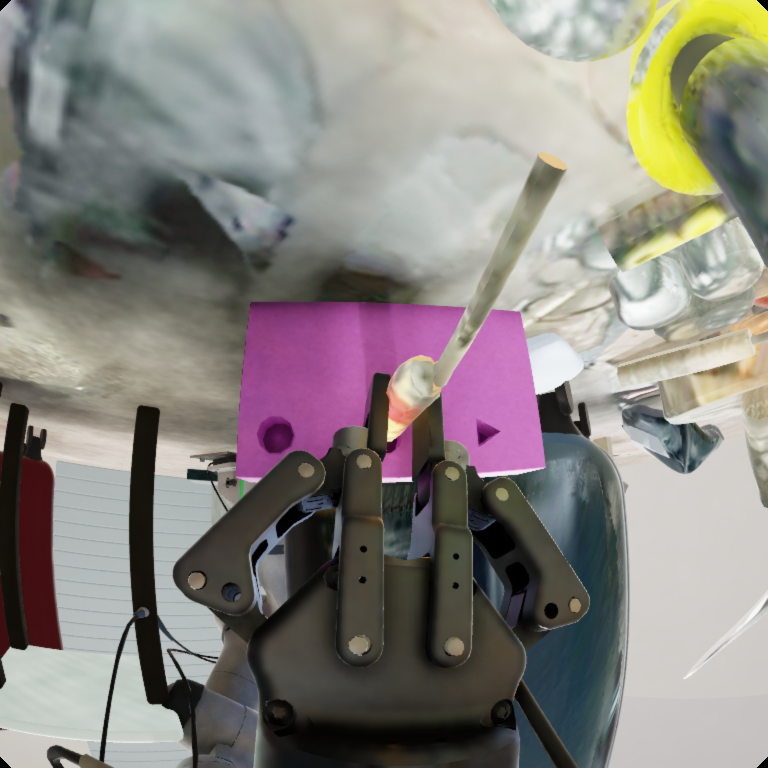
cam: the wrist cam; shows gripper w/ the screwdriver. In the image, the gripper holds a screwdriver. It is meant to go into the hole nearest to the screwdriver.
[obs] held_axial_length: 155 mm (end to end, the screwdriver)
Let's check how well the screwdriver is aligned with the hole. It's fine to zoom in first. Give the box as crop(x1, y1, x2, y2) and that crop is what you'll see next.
crop(340, 370, 440, 470)
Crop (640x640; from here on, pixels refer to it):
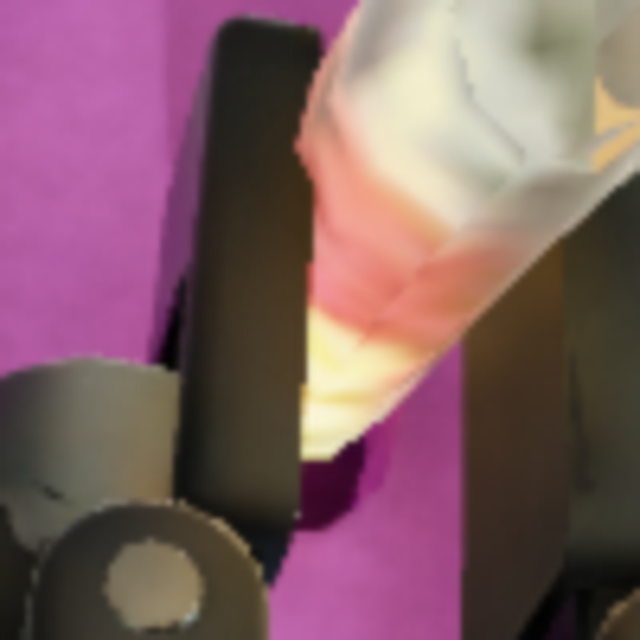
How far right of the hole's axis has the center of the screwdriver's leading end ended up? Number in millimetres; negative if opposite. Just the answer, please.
+0.5
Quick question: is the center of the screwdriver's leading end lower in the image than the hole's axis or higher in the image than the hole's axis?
Higher
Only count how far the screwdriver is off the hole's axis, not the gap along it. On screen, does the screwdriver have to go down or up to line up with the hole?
Down
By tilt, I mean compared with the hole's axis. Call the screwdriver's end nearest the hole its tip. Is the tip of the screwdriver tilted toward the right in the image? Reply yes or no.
no
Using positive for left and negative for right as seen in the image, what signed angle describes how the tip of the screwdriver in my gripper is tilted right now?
2°
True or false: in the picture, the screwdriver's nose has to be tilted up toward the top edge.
True
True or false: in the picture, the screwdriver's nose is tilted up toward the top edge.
False
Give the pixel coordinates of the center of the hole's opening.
[282, 413]
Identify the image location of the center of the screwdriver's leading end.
[291, 353]
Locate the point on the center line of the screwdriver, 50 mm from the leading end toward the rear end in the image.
[428, 139]
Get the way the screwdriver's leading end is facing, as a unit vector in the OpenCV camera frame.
[-0.16, 0.37, 0.91]
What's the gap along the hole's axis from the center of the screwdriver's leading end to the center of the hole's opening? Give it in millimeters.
Can't tell exactly when looking along the axis: probably 0 to 20 mm. A side view would help.
